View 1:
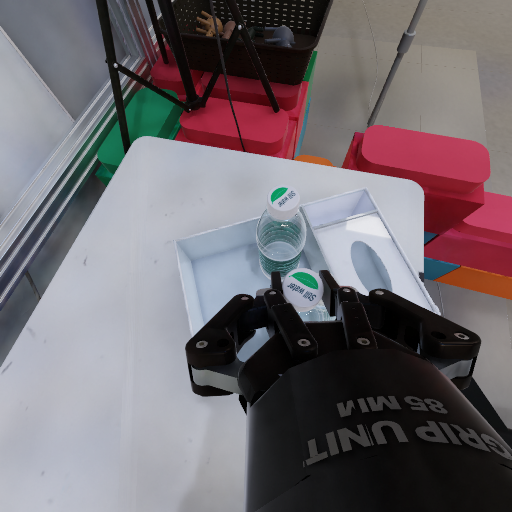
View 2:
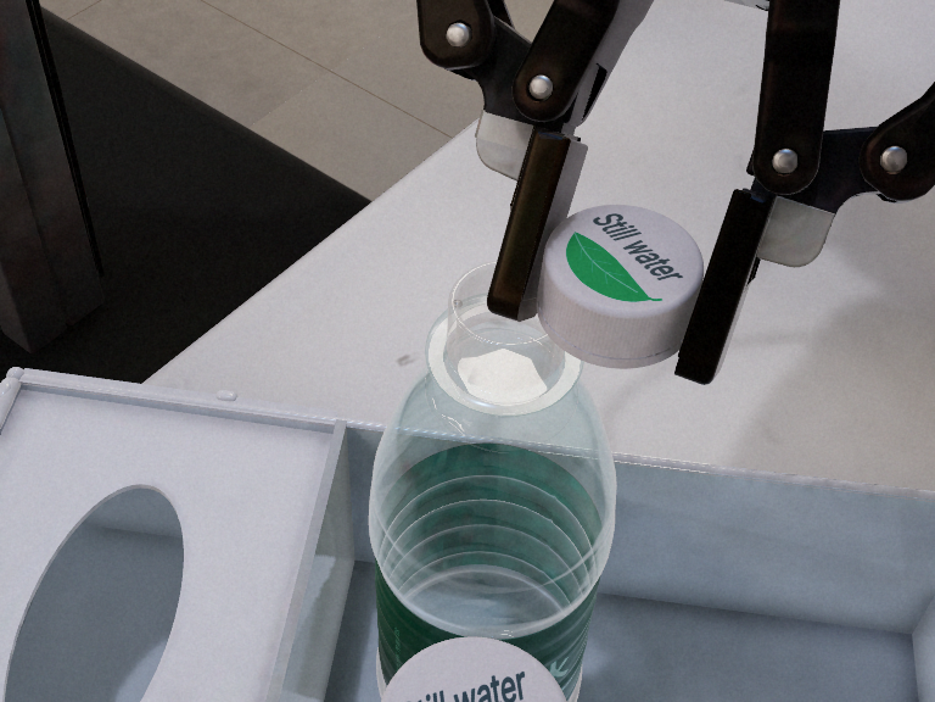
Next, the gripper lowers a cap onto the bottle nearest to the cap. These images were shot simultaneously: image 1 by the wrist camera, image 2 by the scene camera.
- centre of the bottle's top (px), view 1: (325,286)
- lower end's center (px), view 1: (300,291)
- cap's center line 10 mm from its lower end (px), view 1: (302,288)
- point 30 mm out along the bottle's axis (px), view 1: (334,274)
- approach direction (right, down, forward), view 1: [0.04, 0.39, 0.92]
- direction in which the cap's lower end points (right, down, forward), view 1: [0.03, 0.38, 0.92]
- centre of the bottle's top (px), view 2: (508,301)
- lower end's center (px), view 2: (615,309)
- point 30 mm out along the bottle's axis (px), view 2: (517,195)
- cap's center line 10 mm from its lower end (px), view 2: (621,275)
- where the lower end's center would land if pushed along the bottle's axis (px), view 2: (614,317)
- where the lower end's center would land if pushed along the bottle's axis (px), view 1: (300,292)

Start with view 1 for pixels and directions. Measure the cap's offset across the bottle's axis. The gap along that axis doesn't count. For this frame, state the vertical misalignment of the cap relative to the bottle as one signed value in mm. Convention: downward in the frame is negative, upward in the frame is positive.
-5.3 mm

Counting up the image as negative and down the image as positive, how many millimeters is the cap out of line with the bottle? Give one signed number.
+5.3 mm

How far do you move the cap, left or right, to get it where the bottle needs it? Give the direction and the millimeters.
21.5 mm right
